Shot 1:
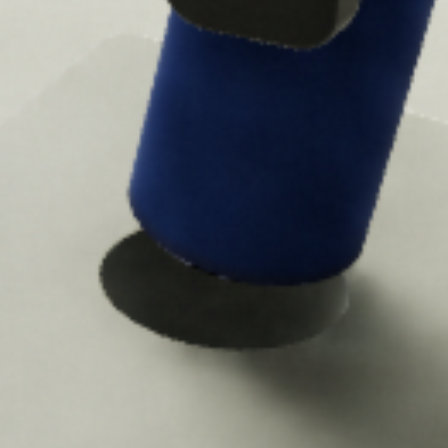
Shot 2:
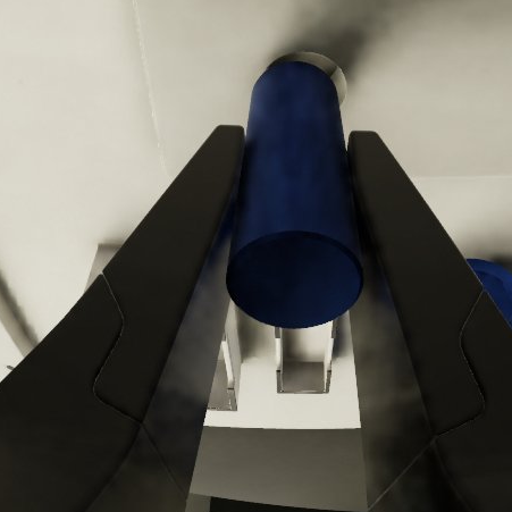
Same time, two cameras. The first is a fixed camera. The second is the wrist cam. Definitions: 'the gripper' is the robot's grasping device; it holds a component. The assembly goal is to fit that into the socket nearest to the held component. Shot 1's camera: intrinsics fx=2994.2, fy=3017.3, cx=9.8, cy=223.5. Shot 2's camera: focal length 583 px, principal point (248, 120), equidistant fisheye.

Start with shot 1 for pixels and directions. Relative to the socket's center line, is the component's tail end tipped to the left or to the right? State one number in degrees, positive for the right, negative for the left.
7
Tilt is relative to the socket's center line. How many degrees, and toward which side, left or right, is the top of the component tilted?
7 degrees, right
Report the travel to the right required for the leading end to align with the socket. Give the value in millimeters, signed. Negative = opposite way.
-1
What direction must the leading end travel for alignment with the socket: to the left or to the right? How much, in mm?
1 mm left
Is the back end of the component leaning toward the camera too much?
Yes
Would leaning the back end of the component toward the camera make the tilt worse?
Yes
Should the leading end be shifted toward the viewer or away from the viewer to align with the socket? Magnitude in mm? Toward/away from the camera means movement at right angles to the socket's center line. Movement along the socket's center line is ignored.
1 mm toward
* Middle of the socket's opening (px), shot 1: (224, 280)
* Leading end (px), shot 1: (244, 219)
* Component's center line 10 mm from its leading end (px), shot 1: (277, 94)
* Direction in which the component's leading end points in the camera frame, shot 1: [-0.17, 0.81, 0.55]
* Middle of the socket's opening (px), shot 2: (303, 89)
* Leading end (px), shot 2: (294, 100)
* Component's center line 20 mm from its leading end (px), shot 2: (294, 156)
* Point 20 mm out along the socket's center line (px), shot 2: (304, 155)
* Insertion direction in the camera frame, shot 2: [0.06, -0.60, 0.80]
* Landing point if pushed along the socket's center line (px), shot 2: (294, 88)
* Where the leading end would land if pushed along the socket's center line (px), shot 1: (239, 271)
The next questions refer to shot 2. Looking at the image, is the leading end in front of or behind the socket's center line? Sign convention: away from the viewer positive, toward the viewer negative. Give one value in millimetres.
0
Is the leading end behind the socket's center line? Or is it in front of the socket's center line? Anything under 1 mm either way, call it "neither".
neither
